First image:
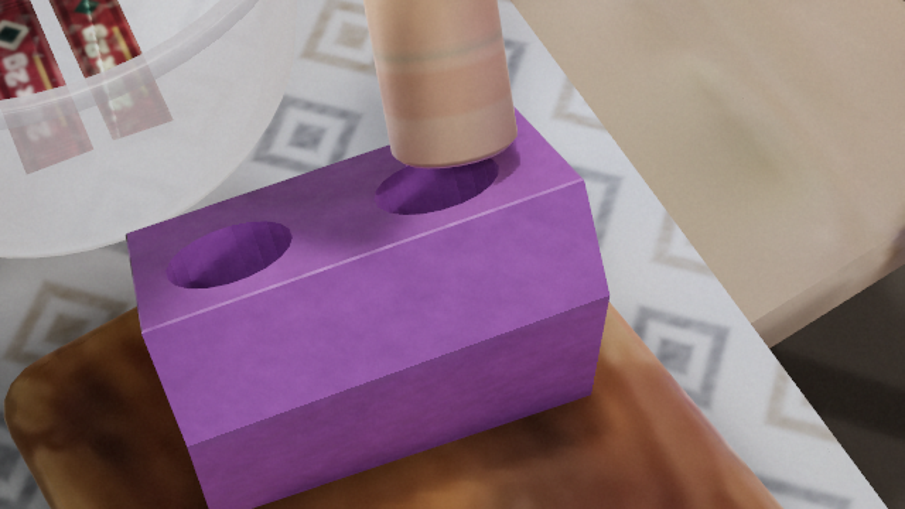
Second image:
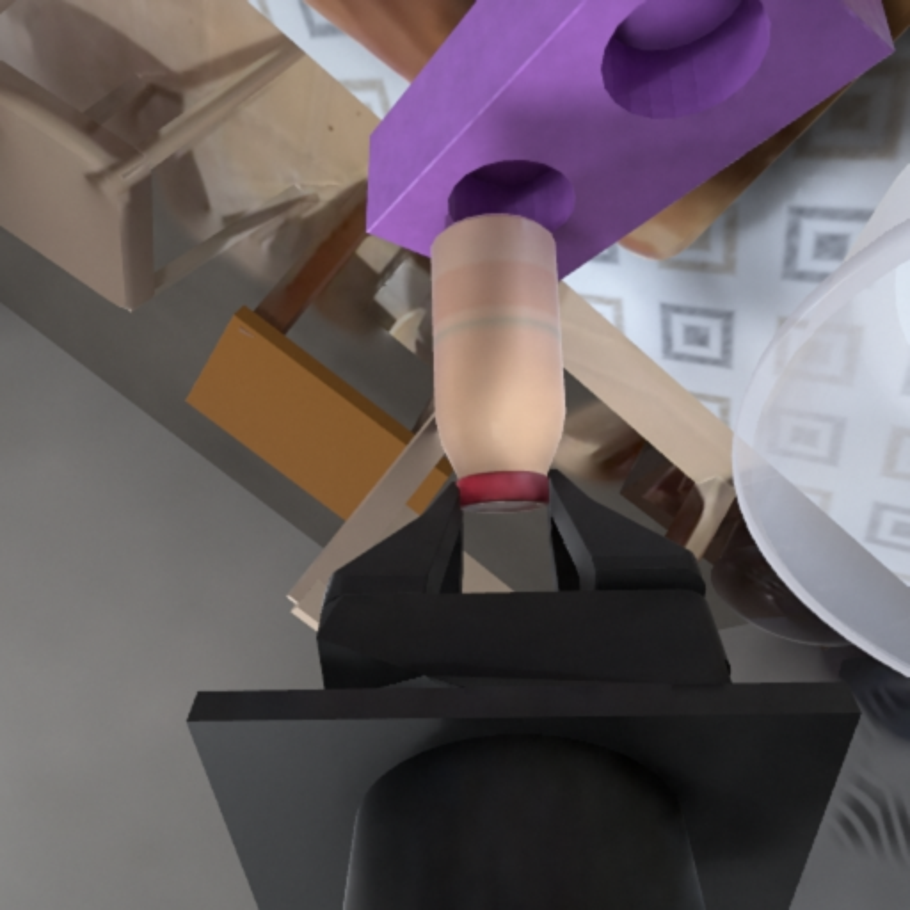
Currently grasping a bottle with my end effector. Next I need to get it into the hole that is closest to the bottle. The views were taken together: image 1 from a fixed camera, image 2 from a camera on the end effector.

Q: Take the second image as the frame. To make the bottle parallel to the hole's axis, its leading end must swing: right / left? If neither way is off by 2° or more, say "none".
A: none
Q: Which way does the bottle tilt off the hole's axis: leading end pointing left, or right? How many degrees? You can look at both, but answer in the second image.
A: left, 1°
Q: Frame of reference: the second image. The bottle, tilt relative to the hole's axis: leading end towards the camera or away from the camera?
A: towards
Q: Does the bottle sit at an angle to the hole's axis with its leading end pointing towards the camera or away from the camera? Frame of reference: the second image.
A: towards
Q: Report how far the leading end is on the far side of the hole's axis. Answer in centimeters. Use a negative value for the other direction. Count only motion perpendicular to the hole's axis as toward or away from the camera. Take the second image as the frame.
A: 0.5
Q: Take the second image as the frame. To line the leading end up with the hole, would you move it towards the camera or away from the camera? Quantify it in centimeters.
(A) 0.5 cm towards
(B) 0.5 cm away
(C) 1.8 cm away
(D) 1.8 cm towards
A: A
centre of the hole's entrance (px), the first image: [436, 182]
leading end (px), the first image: [456, 150]
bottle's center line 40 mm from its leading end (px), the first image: [432, 14]
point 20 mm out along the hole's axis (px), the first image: [419, 121]
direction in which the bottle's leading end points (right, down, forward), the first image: [0.16, 0.92, 0.35]
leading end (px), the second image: [492, 241]
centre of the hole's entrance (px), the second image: [511, 205]
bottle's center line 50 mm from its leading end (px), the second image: [499, 402]
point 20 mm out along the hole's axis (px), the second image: [513, 262]
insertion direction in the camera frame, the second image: [-0.01, -0.94, 0.35]
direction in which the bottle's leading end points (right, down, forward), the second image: [-0.03, -0.98, 0.21]
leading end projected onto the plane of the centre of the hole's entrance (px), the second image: [491, 217]
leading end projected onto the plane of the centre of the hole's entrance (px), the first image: [462, 175]
